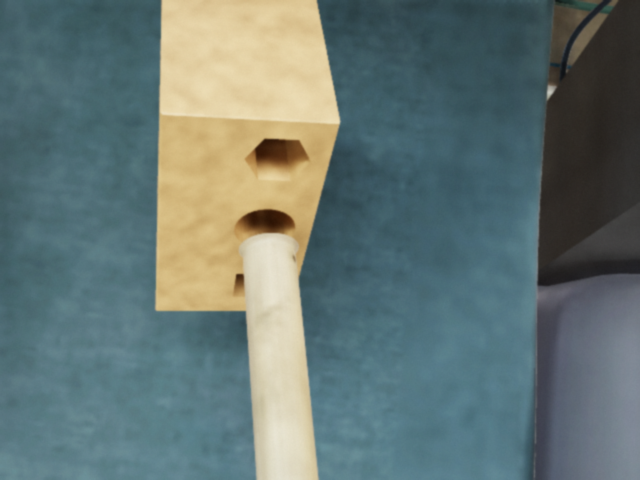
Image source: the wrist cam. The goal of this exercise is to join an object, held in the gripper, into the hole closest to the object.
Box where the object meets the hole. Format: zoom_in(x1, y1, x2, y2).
zoom_in(100, 160, 420, 480)
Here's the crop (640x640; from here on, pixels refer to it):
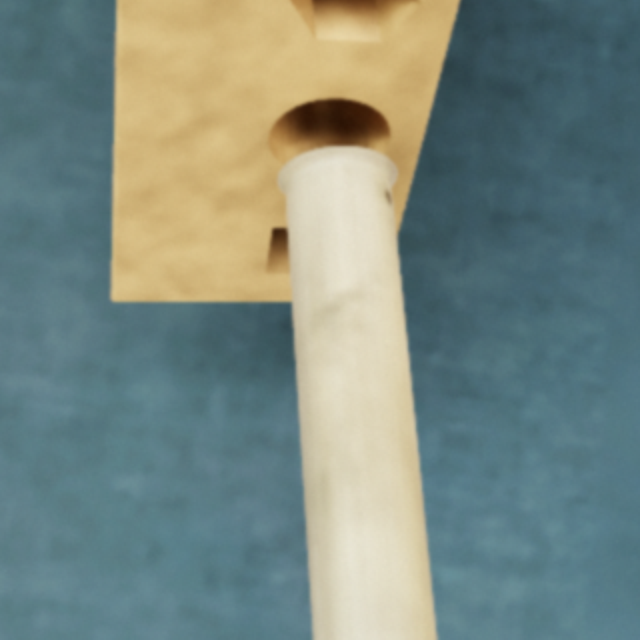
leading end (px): (337, 177)
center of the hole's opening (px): (329, 138)
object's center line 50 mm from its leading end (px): (364, 518)
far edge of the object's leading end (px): (340, 207)
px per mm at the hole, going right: 6.9
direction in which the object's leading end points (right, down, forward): [-0.10, -0.85, 0.52]
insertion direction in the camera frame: [-0.12, -0.78, 0.61]
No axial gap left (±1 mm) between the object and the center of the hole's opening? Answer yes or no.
no
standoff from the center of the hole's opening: 7 mm
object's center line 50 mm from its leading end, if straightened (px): (368, 499)
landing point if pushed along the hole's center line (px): (333, 138)
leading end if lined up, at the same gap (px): (333, 176)
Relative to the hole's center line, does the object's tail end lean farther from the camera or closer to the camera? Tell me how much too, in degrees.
farther, 7°
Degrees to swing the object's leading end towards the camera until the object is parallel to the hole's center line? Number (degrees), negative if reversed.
-7
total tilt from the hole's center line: 7°
